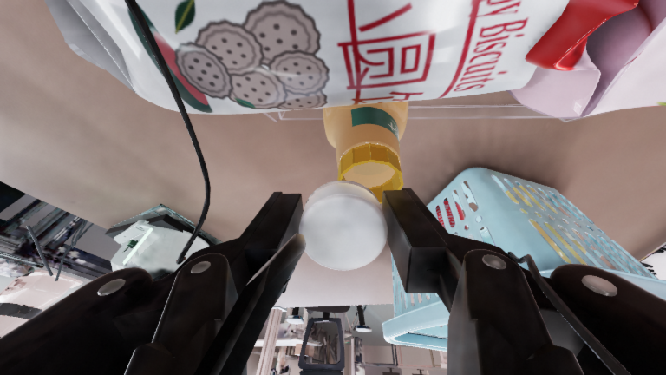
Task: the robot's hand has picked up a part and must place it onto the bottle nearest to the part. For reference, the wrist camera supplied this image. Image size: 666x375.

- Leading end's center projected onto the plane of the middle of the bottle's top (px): (343, 196)
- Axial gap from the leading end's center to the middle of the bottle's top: 13.3 mm
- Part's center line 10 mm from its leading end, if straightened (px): (341, 234)
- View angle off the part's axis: 29 degrees

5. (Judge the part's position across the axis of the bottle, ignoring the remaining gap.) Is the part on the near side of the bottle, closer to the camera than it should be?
No

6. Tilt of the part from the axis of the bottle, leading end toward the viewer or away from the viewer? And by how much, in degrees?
26 degrees away

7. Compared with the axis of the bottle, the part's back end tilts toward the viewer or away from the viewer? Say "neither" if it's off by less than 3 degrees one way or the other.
Toward
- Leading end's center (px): (342, 216)

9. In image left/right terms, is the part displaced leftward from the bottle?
Yes

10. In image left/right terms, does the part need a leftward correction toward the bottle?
No
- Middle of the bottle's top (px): (369, 185)

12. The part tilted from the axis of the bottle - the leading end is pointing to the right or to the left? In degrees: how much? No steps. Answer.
4 degrees left
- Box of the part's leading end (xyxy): [303, 179, 381, 249]
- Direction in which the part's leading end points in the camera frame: [0.03, -0.35, 0.94]
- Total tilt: 26 degrees
